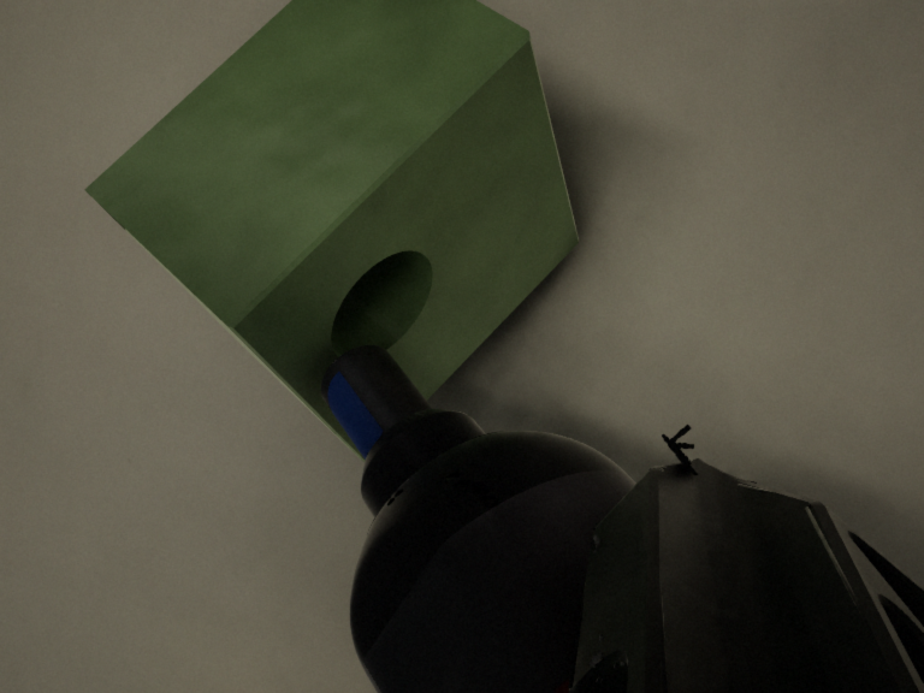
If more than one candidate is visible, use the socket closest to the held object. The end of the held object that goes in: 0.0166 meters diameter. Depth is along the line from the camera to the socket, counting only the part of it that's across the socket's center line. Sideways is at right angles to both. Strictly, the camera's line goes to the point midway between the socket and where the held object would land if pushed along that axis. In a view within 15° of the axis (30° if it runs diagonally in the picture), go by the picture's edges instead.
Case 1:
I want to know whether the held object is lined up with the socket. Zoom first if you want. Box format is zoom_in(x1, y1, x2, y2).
zoom_in(260, 110, 830, 680)
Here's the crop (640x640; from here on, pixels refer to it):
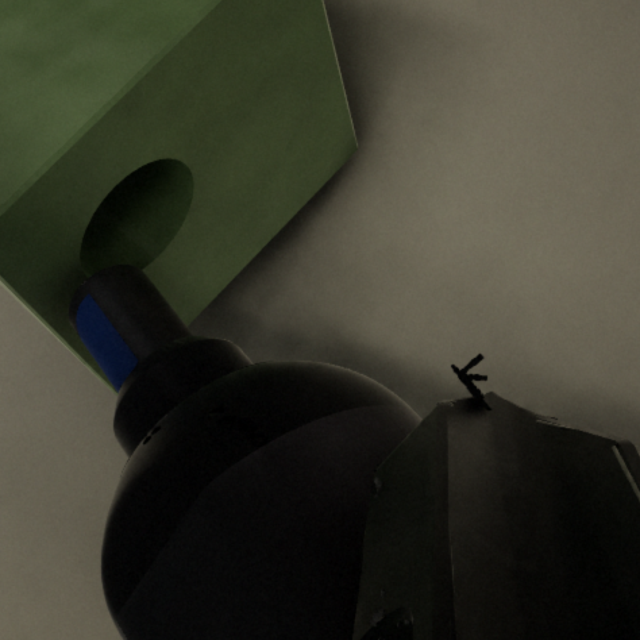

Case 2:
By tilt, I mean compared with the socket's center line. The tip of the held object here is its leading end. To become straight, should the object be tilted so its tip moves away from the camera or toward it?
It should be tilted so its tip moves toward the camera.

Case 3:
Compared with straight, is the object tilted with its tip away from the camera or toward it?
It's tilted with its tip away from the camera.

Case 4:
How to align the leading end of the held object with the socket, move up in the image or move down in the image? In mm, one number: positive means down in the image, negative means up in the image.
-9.0

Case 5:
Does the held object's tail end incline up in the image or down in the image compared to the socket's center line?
down

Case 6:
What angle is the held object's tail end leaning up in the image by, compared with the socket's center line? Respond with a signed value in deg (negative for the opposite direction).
-8.6

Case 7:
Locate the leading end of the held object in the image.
(106, 296)

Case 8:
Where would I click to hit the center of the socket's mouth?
(138, 222)

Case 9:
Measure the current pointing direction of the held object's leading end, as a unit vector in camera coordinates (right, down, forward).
[-0.54, -0.62, 0.57]

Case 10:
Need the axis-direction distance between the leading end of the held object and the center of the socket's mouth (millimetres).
3.1

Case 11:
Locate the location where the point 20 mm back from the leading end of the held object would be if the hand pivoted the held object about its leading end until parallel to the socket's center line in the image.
(225, 404)

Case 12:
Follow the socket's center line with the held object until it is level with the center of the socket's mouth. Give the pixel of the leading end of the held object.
(89, 281)

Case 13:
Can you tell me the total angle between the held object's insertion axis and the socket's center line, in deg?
11.8
